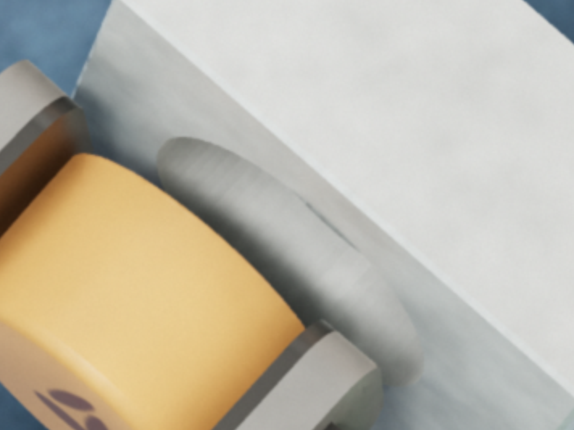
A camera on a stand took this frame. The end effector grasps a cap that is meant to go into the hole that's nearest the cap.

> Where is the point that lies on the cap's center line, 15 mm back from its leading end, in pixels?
(89, 387)
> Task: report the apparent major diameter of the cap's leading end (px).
334 px
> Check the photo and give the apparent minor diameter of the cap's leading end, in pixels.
75 px
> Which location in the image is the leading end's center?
(197, 266)
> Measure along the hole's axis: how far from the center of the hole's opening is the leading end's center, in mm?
6.4 mm
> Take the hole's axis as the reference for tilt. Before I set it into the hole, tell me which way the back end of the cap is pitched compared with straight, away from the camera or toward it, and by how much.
Away from the camera by 5°
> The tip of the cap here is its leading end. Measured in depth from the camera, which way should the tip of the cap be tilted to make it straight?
Away from the camera
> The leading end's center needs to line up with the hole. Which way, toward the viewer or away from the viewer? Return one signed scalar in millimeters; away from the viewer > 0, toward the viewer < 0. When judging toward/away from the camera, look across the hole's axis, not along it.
0.5
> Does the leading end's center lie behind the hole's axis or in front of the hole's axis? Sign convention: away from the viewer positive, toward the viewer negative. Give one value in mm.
-0.5
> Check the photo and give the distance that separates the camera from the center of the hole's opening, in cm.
54.5 cm
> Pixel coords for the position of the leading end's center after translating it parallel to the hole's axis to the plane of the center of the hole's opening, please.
(242, 217)
